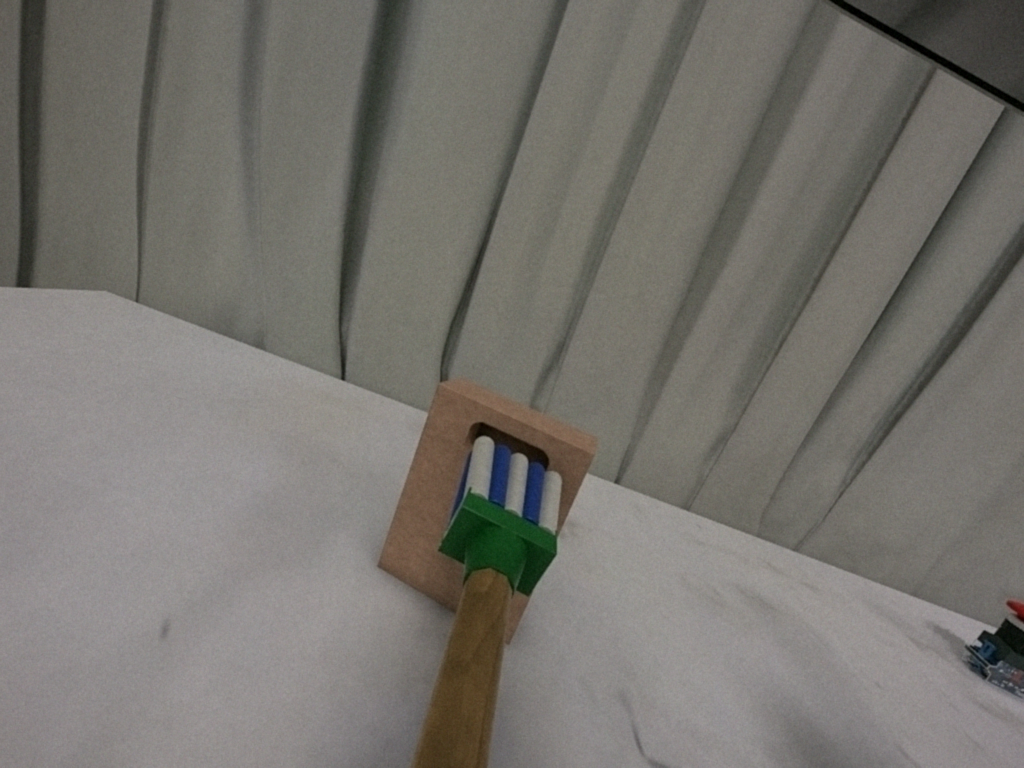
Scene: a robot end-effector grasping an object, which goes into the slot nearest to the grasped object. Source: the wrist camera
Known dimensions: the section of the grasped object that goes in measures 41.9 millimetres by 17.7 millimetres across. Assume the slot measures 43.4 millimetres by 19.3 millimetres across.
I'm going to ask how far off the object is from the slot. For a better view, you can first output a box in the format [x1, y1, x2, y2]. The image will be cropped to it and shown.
[0, 178, 590, 768]
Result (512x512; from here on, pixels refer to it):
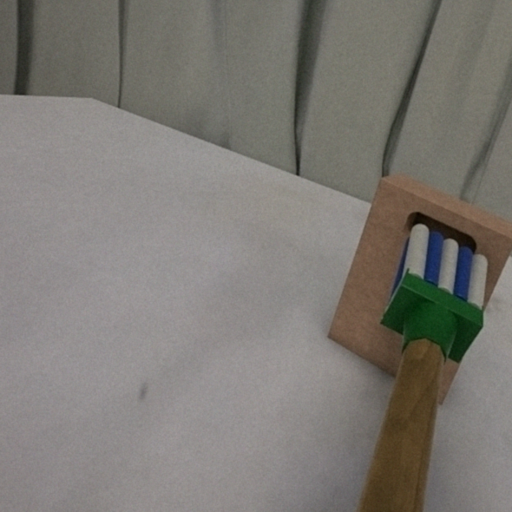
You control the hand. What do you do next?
Swing the object's back end 9 deg left and 9 deg up in the image, pivoting on its leading end. Turn it 7 deg counterclockwise, as seen from its back end. Shift the object 9.9 mm left. Then slide it straight in.
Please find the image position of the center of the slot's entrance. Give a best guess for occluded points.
x=438, y=238
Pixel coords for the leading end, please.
x=446, y=251
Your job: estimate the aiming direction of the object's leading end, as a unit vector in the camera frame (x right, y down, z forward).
[0.11, -0.27, 0.96]
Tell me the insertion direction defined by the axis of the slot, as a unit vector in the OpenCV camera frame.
[0.27, -0.11, 0.96]
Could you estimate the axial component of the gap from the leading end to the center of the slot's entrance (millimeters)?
19.5
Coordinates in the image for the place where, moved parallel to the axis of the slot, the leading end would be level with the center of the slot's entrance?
x=455, y=240
